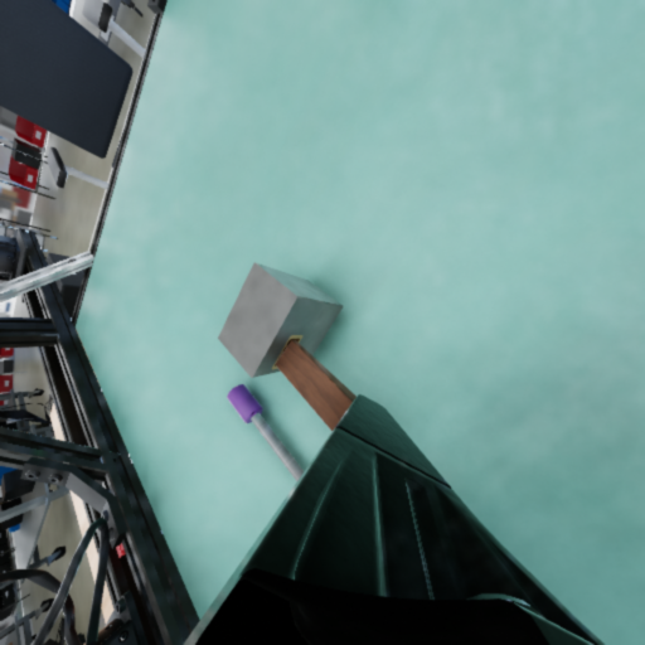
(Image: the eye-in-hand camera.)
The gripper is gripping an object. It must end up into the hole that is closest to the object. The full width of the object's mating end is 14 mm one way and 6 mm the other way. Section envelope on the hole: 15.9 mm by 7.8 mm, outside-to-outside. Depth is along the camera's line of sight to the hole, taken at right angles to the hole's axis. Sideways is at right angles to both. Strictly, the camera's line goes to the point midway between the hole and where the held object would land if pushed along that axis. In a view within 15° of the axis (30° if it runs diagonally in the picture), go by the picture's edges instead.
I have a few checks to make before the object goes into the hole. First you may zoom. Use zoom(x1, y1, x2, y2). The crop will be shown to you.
zoom(230, 310, 380, 460)
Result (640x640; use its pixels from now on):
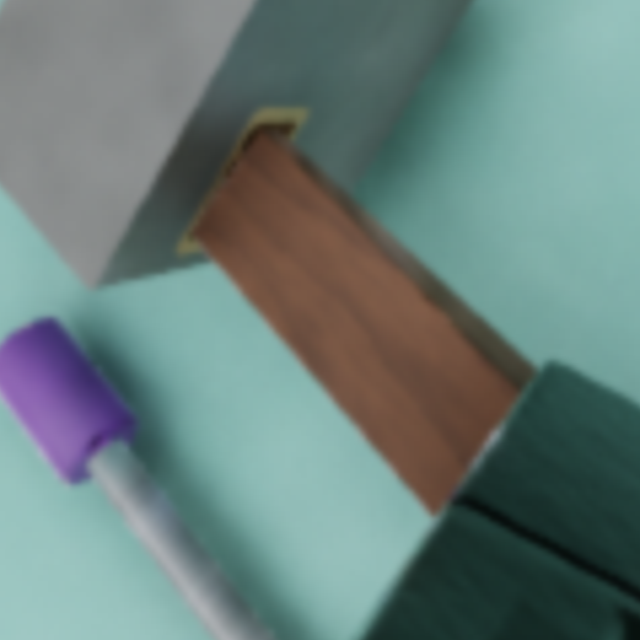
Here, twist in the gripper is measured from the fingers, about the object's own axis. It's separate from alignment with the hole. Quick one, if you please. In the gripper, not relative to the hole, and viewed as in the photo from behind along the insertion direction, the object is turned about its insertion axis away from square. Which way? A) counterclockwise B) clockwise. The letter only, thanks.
B
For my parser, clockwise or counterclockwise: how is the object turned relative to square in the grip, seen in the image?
clockwise
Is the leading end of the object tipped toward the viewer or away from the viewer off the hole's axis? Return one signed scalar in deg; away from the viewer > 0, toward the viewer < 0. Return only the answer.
1
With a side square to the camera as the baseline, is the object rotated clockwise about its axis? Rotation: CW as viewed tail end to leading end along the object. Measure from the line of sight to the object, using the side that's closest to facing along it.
No
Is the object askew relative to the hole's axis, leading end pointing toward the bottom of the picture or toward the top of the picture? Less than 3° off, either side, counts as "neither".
neither
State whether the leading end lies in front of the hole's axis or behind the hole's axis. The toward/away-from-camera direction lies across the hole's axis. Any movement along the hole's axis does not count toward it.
In front
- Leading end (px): [232, 180]
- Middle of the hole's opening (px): [243, 180]
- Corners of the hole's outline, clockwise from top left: [254, 123], [299, 121], [232, 232], [185, 241]
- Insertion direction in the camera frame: [-0.70, -0.57, 0.43]
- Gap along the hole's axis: 1.8 mm
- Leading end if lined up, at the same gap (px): [253, 190]
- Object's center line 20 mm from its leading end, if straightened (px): [365, 311]
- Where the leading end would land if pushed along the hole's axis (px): [222, 170]
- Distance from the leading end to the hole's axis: 5.2 mm
